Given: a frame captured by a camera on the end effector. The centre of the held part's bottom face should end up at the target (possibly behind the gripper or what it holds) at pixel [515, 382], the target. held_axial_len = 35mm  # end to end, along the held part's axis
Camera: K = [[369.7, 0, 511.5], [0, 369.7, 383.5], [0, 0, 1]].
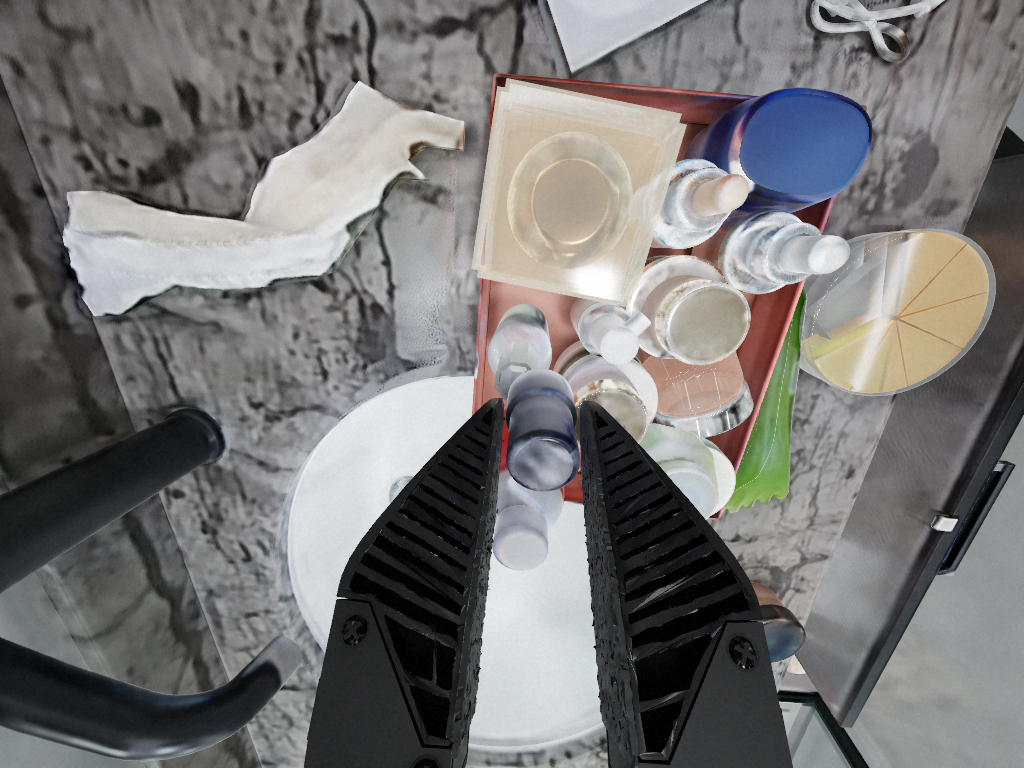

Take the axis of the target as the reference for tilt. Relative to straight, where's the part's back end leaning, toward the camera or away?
It's leaning away from the camera.
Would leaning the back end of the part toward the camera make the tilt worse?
No
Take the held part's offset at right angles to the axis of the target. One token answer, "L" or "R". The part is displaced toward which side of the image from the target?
R
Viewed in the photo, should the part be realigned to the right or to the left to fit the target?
Left
